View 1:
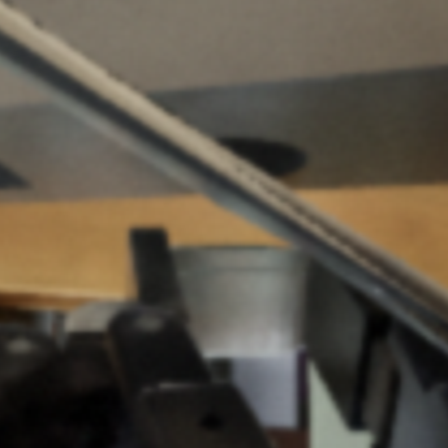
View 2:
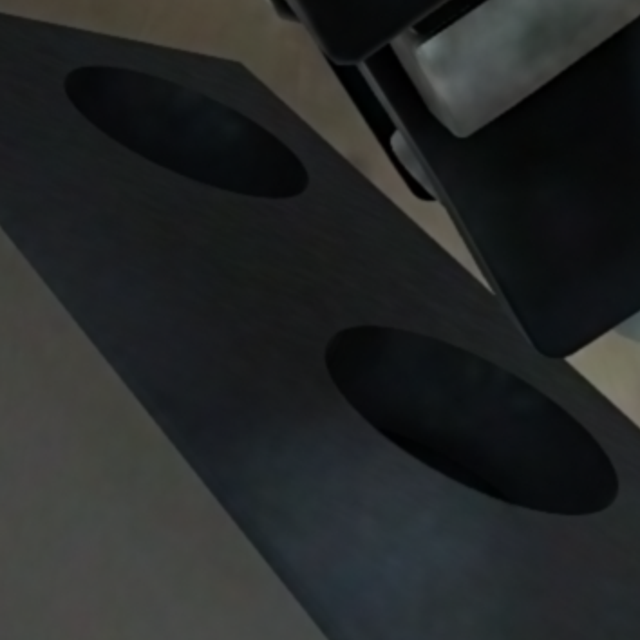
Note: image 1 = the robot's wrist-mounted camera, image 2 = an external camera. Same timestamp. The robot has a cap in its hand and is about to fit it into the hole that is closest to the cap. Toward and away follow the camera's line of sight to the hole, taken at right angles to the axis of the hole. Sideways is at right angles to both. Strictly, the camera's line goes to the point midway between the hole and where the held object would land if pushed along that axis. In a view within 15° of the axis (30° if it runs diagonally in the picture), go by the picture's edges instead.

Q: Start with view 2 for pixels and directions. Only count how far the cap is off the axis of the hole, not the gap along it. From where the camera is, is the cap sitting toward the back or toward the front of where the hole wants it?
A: front

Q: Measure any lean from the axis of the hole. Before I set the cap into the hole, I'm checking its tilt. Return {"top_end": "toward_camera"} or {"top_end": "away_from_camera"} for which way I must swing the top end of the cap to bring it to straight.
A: {"top_end": "toward_camera"}

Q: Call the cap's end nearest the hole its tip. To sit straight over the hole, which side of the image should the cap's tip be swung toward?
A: Right

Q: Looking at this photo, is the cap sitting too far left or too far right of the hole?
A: It's sitting too far left.

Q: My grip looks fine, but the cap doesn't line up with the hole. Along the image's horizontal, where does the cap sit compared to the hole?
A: To the left of it.

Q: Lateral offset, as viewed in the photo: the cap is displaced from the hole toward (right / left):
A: Left
